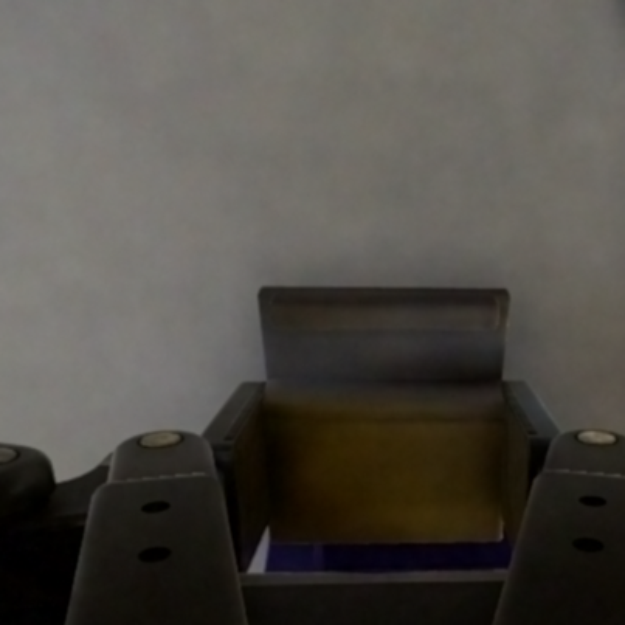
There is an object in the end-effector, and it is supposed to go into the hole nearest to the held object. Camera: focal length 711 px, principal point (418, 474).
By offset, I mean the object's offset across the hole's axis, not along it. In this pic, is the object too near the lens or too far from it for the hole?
Too near
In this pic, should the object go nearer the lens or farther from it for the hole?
Farther
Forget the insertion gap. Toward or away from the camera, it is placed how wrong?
Too much toward the camera
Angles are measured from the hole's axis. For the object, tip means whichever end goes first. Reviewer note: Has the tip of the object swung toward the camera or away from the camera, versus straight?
The tip has swung 5° toward the camera.
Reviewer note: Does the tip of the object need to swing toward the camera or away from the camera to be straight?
The tip needs to swing 5° away from the camera.
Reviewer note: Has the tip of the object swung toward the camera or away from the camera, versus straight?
The tip has swung 5° toward the camera.
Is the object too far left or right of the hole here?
left
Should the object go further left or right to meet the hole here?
right
